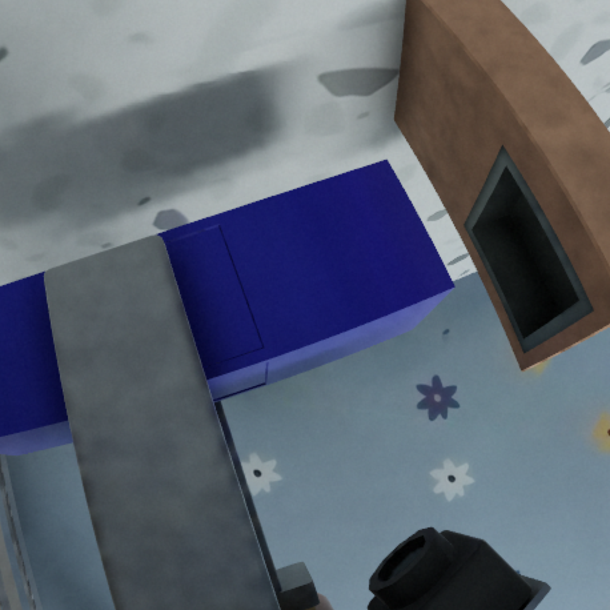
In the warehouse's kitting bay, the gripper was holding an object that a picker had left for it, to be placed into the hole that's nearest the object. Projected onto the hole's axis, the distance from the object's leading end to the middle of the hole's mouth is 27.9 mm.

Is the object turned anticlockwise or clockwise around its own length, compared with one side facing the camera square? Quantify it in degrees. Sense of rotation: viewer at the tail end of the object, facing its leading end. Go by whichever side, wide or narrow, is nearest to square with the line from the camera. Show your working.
Across its leading end, its midline runs from [374, 195] to [431, 311]
Square to the camera, that would run from [379, 187] to [423, 314]
So it's rolled about 17° anticlockwise
So: 17° anticlockwise
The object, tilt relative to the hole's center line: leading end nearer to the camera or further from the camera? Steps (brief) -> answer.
If it were straight, the object would be seen about 74° from end-on
It's seen about 67° from end-on
Its tail end leans 74 - 67 = 7° nearer to the camera, so its leading end points further from the camera
So: Further
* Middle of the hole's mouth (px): [518, 259]
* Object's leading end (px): [402, 250]
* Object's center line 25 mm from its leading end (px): [299, 288]
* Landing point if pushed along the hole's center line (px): [504, 209]
